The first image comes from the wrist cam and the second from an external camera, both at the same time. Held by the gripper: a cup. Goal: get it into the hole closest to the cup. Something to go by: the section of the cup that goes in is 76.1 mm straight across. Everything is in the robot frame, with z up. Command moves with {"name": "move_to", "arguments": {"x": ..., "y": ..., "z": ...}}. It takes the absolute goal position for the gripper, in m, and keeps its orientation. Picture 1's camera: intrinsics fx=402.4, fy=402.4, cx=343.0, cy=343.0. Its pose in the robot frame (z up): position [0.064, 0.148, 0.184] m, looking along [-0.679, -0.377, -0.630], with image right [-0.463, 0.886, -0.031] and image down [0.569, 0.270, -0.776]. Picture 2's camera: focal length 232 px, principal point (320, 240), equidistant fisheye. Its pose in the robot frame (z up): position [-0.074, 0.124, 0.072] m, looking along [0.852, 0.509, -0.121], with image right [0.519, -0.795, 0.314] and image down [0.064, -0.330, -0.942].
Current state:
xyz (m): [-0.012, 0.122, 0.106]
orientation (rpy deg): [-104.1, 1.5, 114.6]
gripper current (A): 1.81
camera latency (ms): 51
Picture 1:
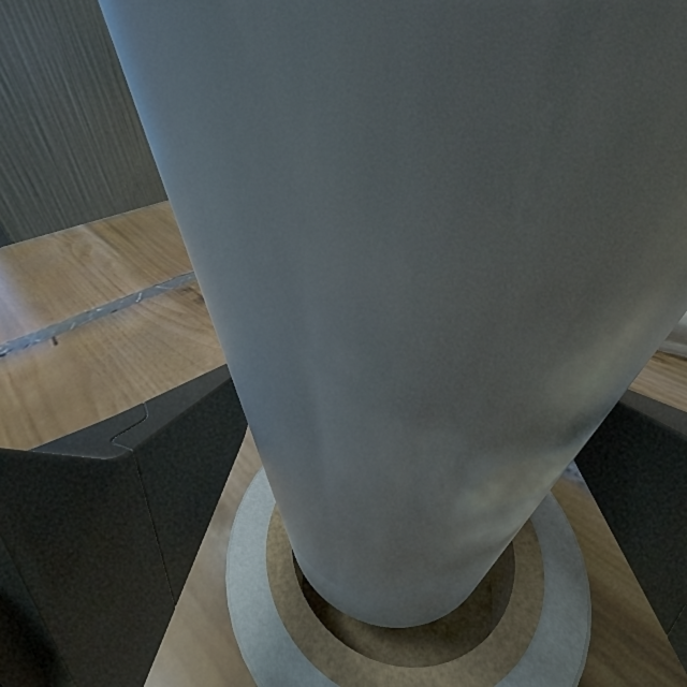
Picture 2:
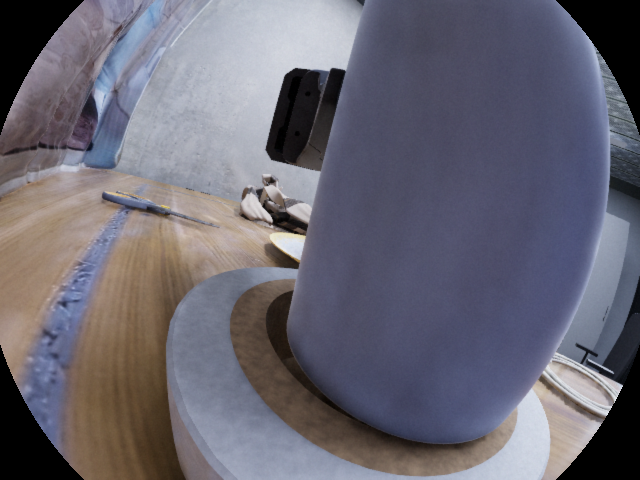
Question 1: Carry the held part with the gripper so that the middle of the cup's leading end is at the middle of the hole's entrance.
{"name": "move_to", "arguments": {"x": -0.008, "y": 0.128, "z": 0.105}}
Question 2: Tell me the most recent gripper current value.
1.81 A
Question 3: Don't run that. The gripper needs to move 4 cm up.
{"name": "move_to", "arguments": {"x": -0.012, "y": 0.122, "z": 0.146}}
